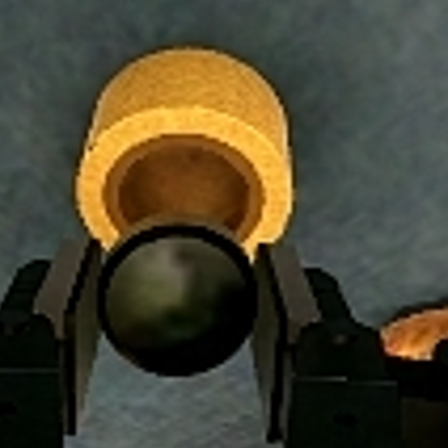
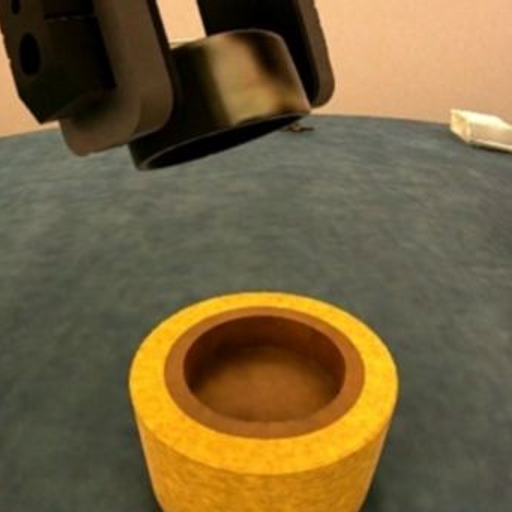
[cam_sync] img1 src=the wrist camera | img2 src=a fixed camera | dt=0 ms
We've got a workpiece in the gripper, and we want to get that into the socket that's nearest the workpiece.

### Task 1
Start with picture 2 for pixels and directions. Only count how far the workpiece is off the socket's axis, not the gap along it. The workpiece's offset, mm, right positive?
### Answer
-6.3 mm
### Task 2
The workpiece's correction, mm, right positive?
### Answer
6.3 mm
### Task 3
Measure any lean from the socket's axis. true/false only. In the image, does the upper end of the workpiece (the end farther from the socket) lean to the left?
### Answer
true
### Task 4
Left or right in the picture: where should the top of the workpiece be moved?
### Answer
Right
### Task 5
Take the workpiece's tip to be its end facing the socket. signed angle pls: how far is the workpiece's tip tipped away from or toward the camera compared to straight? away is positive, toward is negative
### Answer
-19°
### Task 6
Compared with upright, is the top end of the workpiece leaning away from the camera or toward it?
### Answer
away
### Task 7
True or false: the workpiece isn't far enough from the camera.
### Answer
False
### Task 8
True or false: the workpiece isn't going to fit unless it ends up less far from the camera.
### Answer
True
